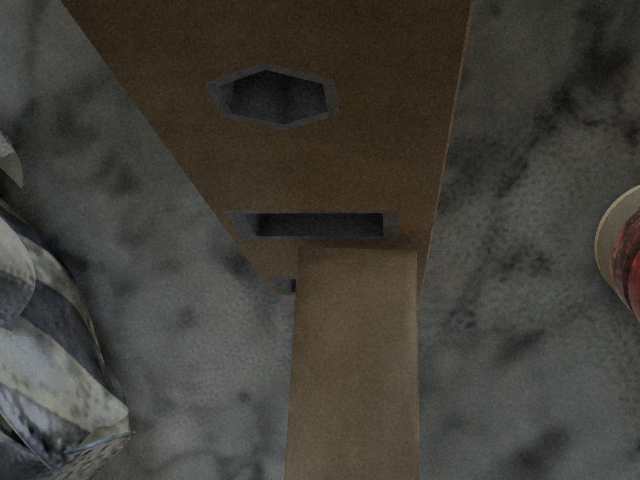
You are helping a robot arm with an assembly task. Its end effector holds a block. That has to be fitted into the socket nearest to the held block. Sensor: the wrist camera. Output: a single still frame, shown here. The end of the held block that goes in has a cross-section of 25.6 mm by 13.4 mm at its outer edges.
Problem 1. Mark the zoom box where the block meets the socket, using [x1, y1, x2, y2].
[170, 120, 530, 480]
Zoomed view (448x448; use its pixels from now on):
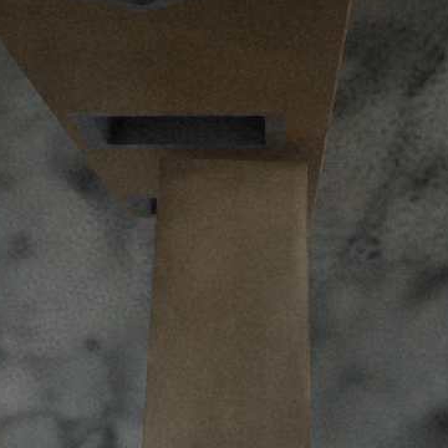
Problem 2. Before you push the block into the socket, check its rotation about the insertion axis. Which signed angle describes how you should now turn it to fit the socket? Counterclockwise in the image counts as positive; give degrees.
+4°
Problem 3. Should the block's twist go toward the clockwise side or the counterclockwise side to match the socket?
counterclockwise
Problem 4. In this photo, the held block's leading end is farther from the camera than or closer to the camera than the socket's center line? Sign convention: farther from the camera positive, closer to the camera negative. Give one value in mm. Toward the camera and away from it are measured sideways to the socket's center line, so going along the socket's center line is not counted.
11.7
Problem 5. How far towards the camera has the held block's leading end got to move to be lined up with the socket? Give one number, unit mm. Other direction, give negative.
11.7
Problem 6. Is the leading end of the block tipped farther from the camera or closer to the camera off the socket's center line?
Farther
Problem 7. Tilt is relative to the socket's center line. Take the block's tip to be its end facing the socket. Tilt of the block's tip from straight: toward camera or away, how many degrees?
Away, 8°
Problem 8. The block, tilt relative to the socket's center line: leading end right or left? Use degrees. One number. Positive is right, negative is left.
1
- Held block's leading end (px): (231, 174)
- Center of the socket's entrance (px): (181, 131)
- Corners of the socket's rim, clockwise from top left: (90, 116), (264, 115), (265, 144), (107, 144)
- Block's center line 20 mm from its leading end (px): (229, 282)
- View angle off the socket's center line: 72 degrees
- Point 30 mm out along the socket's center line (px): (176, 310)
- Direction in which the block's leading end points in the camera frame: [0.04, -0.91, 0.42]
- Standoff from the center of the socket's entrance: 4.2 mm
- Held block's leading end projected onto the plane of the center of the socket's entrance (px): (232, 151)
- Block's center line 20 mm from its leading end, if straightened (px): (230, 285)
